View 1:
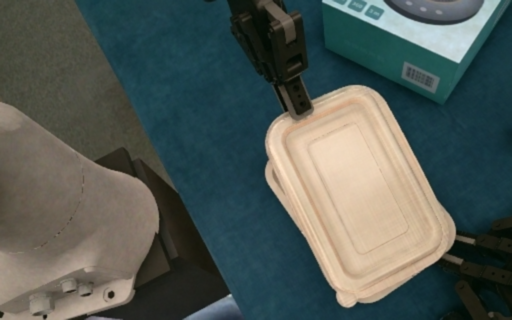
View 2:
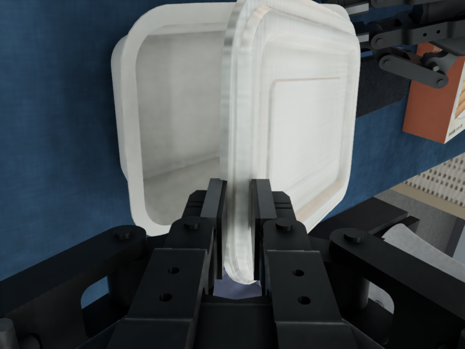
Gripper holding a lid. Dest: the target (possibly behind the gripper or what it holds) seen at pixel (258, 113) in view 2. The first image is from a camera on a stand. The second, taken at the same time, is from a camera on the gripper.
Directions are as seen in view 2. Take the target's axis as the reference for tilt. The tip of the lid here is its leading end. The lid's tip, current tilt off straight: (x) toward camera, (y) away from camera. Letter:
x
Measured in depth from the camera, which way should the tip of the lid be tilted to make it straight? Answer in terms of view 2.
Away from the camera
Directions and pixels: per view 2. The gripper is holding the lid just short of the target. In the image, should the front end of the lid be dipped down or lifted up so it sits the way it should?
up
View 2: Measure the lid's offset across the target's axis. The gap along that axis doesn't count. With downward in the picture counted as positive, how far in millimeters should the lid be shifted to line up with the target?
+1.2 mm
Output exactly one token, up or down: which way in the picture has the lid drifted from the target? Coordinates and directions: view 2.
up
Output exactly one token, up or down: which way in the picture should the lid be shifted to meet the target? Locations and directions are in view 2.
down
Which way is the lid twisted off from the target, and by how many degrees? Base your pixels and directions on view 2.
Clockwise, 8.3°
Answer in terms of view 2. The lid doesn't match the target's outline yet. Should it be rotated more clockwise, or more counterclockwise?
It should be rotated more counterclockwise.
